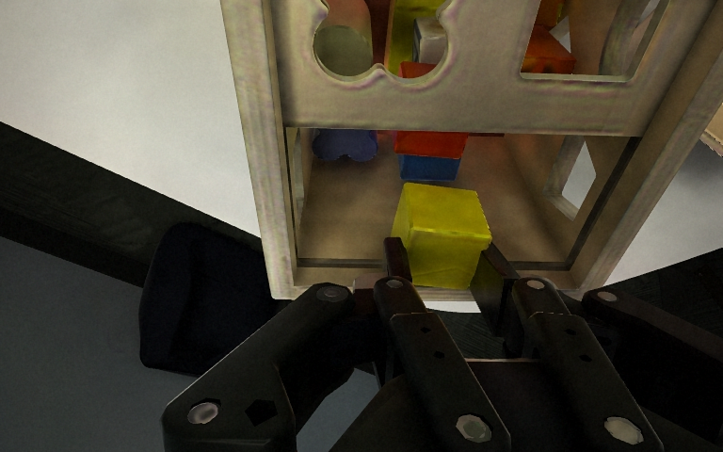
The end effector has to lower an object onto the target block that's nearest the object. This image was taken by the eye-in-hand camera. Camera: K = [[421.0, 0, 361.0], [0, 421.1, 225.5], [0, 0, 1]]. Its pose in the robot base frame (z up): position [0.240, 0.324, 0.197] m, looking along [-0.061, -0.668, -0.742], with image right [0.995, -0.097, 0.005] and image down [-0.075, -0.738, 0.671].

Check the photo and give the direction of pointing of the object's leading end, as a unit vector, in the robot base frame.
[0.00, -0.01, -1.00]
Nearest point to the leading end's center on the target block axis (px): (446, 215)
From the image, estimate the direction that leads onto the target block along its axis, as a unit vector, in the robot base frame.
[0.00, 0.00, -1.00]
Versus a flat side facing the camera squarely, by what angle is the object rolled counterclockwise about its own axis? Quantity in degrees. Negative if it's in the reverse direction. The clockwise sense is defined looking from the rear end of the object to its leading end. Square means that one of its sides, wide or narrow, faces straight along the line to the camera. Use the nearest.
-23
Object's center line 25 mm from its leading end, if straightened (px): (440, 257)
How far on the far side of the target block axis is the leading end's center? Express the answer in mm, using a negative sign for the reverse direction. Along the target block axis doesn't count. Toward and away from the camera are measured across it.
-2.7
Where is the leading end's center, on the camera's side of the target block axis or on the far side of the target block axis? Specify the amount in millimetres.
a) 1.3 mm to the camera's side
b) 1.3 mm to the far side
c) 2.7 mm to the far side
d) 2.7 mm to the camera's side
d
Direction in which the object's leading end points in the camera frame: [0.00, -0.66, 0.75]
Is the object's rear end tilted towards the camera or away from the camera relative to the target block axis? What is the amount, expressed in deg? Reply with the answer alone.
0°
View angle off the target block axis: 34°
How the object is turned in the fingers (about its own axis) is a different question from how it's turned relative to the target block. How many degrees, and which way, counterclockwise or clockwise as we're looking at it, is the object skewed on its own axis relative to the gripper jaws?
7 degrees clockwise
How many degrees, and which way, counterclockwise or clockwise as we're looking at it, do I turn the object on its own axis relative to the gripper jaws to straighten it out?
7 degrees counterclockwise
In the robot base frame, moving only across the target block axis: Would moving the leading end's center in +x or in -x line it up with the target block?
+x
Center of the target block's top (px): (432, 157)
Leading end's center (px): (431, 214)
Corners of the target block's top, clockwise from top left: (407, 130), (468, 132), (455, 182), (400, 180)
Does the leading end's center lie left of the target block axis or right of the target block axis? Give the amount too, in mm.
Left, 5.9 mm
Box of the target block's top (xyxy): [400, 130, 468, 182]
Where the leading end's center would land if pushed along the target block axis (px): (420, 156)
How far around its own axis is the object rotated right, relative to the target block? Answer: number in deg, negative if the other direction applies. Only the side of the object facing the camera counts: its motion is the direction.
6
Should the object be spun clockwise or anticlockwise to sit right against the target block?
anticlockwise
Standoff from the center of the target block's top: 44.5 mm
